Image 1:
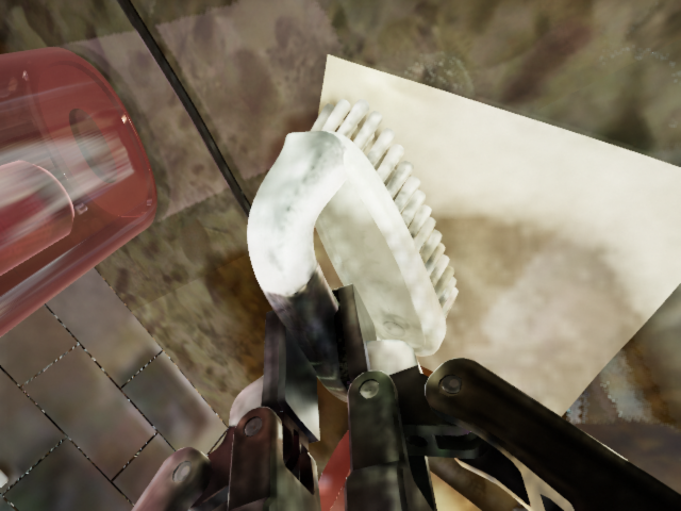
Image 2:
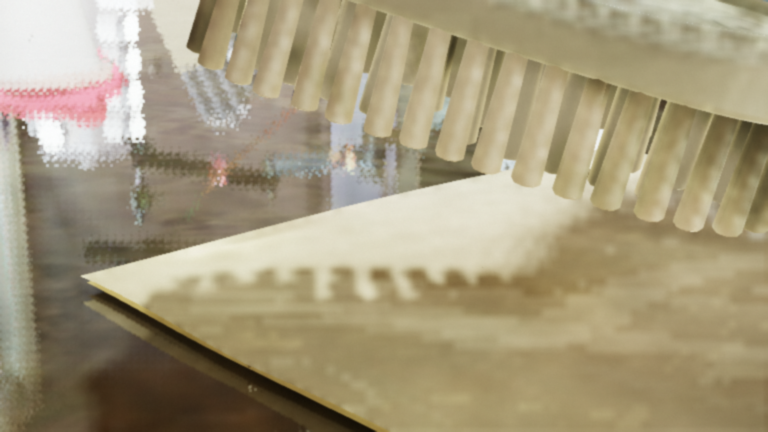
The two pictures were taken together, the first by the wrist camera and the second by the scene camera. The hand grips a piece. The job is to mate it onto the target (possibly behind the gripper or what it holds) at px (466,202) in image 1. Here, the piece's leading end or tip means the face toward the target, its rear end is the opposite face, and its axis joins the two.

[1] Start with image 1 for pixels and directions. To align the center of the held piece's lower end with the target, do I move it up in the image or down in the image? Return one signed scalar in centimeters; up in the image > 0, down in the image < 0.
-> 0.0
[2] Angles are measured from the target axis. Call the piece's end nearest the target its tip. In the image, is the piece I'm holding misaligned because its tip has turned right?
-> Yes
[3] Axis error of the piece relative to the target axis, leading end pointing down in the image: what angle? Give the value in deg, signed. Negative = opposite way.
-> -17
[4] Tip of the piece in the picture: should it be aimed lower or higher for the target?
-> lower
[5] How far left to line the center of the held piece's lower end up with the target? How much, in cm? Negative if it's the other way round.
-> -2.3
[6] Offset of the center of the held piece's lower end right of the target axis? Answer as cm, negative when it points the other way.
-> -2.3
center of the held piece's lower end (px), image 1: [394, 216]
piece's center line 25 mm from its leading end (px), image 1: [364, 261]
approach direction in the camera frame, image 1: [0.45, -0.51, 0.73]
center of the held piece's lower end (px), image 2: [470, 121]
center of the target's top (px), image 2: [528, 231]
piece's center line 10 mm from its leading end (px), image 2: [484, 67]
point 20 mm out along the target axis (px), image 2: [533, 130]
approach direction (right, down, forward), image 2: [-0.01, 0.96, 0.28]
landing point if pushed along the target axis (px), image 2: [466, 260]
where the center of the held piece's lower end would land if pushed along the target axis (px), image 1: [415, 191]
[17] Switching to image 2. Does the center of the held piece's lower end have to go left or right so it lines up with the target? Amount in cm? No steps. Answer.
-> 1.1 cm right
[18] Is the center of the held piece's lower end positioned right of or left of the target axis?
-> left
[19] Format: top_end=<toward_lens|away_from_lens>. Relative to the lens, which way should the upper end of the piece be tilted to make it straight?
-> top_end=away_from_lens
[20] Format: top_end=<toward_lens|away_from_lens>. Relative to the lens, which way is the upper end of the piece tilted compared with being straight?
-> top_end=toward_lens
